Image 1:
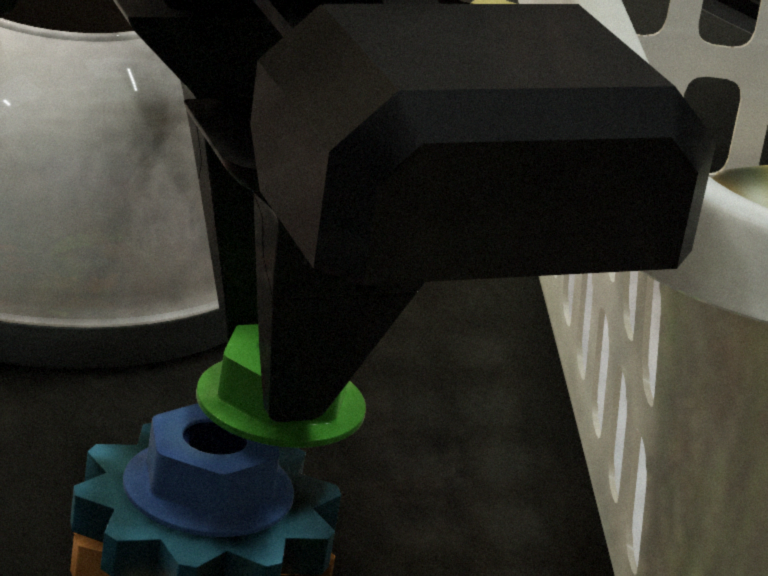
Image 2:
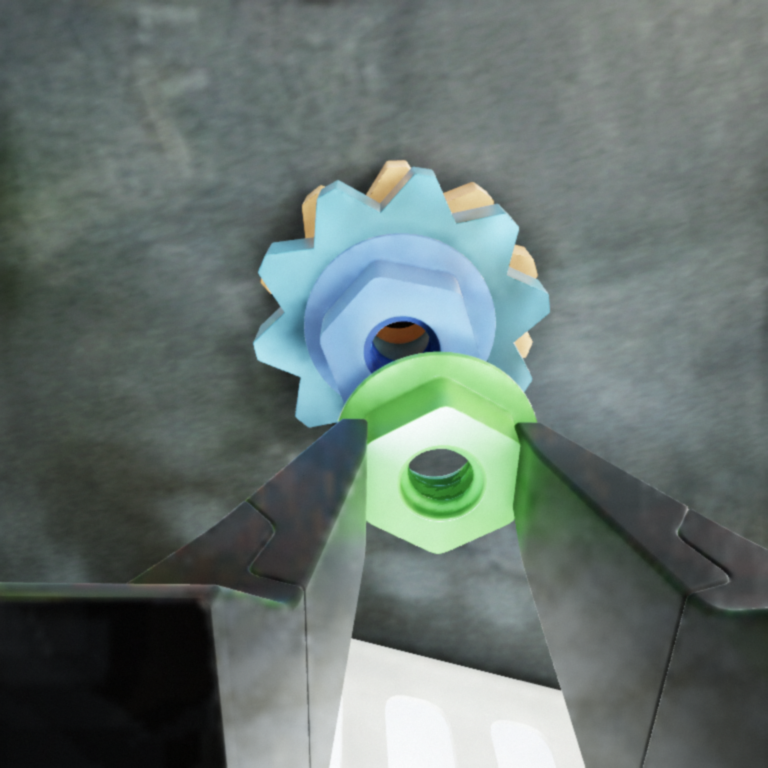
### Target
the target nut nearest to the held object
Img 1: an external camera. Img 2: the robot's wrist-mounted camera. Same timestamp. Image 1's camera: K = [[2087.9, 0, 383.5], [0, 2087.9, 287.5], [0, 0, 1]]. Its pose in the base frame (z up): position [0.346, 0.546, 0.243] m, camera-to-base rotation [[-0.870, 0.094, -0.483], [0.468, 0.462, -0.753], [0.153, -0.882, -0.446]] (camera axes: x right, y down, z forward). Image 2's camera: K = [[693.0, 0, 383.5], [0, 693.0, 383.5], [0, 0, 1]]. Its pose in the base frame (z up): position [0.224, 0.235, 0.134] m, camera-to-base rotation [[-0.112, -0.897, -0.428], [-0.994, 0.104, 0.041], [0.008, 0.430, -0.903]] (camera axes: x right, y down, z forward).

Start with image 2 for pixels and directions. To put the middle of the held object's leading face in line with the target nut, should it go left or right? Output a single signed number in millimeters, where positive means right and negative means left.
-3.8
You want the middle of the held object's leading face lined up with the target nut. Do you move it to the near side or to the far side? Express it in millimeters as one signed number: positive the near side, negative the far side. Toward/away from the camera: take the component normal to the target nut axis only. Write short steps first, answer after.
Image 2: leading end at [435, 443], target nut at [402, 353]
Image 1: leading end at [280, 404], target nut at [215, 436]
Let g be the gap along the axis, d the offset away from image 2's camera, and s the offset to the right in image 2
s ≈ 3.8 mm
In image 2 it looks 15.5 mm out along the axis: 0.39 g + 0.92 d - 0.04 s = 15.5
In image 1 it looks 8.0 mm out along the axis: 0.86 g + 0.25 d + 0.45 s = 8.0
Solving: g = 2.7 mm, d = 15.9 mm
Answer: 15.9
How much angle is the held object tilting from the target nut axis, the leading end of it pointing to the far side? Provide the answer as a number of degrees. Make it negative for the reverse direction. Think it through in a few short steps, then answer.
If it were straight, the held object would be seen about 31° from end-on
It's seen about 31° from end-on
Its tail end leans 31 - 31 = 0°
Answer: 0
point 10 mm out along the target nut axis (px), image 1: [221, 392]
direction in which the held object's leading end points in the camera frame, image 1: [-0.16, 0.88, 0.44]
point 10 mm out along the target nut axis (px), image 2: [404, 379]
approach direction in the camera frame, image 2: [-0.01, -0.43, 0.90]
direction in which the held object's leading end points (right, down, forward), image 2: [-0.01, -0.43, 0.90]
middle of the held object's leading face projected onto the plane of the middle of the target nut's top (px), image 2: [434, 435]
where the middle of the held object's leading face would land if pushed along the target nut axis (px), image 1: [278, 415]
